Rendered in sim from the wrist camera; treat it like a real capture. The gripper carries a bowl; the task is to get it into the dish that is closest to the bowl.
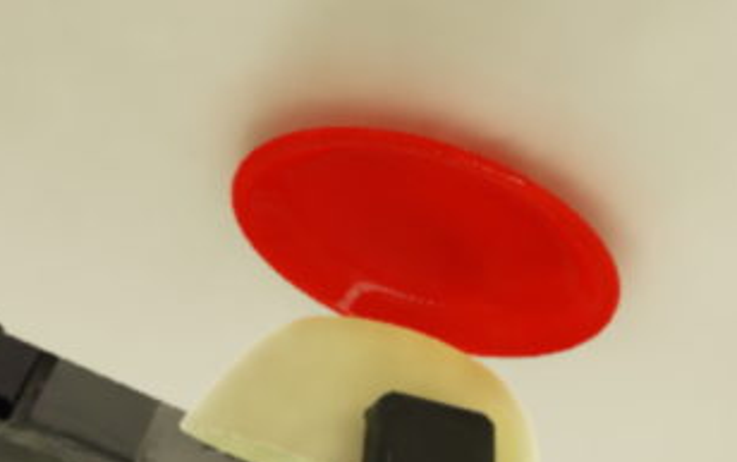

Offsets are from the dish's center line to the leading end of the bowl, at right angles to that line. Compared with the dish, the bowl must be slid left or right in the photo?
Left

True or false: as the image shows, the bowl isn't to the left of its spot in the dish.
True

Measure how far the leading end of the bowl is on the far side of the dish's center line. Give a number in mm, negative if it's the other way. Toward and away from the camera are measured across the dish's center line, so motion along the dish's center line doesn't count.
-4

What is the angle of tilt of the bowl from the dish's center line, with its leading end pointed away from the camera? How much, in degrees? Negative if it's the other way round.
-5

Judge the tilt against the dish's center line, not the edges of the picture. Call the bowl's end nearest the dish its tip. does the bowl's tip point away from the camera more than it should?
no
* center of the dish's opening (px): (413,264)
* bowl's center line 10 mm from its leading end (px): (393,387)
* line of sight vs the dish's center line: 63 deg
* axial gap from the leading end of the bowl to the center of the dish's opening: 23 mm
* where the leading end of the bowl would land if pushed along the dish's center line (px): (434,263)
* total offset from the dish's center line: 6 mm
